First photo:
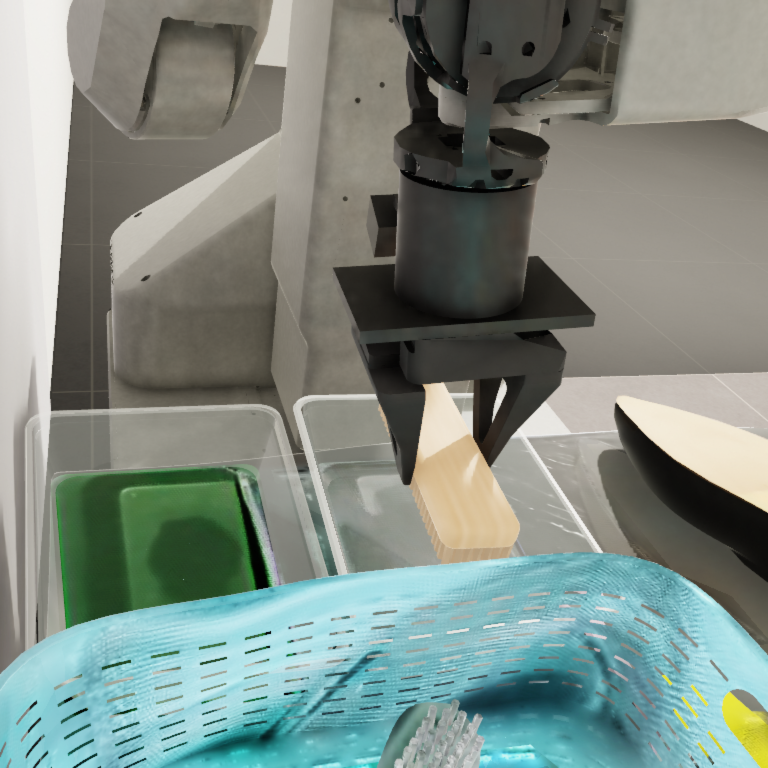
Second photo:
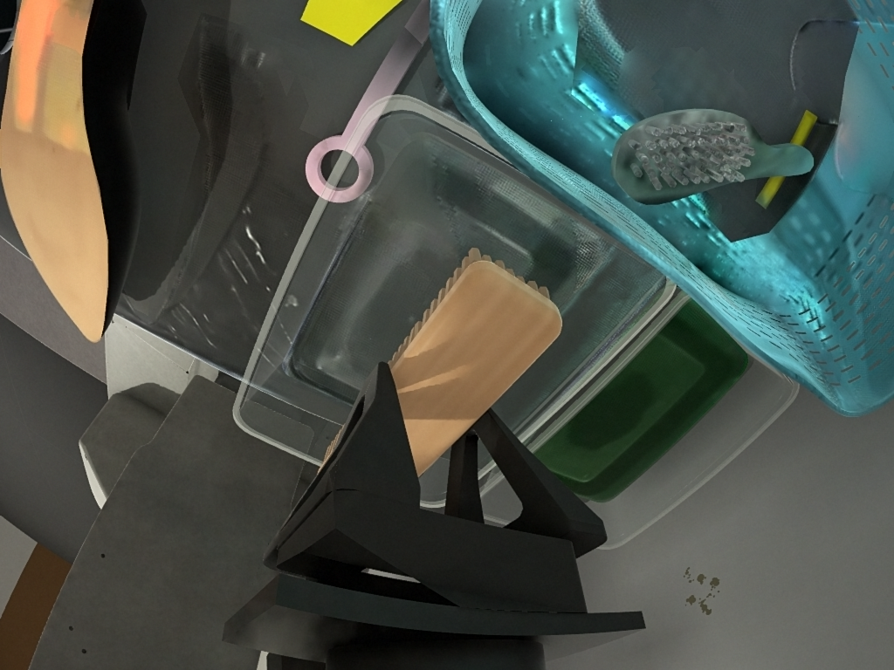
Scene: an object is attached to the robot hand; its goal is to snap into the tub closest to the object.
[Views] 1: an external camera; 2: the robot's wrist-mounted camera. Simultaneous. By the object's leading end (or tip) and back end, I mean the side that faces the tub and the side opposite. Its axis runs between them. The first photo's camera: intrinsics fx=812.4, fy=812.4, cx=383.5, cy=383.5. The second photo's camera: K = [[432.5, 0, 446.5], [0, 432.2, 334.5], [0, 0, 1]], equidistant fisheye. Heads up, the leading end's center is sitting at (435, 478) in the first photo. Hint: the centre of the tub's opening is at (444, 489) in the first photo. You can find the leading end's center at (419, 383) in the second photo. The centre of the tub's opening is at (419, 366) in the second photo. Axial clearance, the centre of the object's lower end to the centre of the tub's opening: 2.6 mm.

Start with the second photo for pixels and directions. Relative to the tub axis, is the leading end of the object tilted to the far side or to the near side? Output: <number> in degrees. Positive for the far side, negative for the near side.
1
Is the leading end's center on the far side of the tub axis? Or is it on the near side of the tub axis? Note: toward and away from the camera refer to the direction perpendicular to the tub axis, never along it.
far side
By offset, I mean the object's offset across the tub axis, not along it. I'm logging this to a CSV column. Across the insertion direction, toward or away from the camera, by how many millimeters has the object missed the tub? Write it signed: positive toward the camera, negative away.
-7.1
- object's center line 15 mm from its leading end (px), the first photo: (441, 455)
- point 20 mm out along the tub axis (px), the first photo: (452, 458)
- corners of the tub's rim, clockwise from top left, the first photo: (296, 395), (495, 395), (639, 613), (365, 638)
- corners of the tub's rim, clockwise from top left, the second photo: (393, 79), (680, 282), (436, 510), (232, 422)
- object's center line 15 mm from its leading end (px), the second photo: (415, 407)
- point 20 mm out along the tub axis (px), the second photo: (415, 399)
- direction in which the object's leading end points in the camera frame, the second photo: [0.05, -0.55, 0.83]
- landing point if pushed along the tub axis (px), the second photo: (419, 379)
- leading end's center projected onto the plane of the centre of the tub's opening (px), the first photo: (434, 482)
